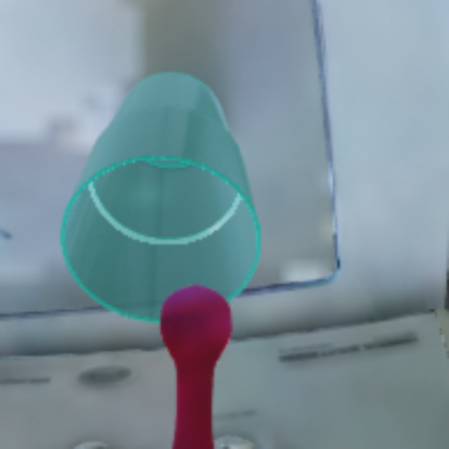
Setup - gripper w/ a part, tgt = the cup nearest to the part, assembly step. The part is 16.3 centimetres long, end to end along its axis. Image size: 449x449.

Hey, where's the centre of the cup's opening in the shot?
(160, 246)
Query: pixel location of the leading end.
(197, 286)
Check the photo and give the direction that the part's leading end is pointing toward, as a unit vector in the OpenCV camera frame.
[0.05, -0.32, 0.95]
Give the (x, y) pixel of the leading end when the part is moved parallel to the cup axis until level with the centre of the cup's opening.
(197, 239)
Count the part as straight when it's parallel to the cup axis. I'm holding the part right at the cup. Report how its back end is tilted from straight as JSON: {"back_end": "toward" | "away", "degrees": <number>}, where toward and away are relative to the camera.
{"back_end": "toward", "degrees": 5}
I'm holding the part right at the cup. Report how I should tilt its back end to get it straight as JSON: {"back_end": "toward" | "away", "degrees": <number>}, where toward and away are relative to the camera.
{"back_end": "away", "degrees": 5}
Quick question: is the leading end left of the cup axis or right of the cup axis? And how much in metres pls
0.016 m right
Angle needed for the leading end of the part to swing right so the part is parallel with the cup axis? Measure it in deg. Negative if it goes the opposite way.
-1
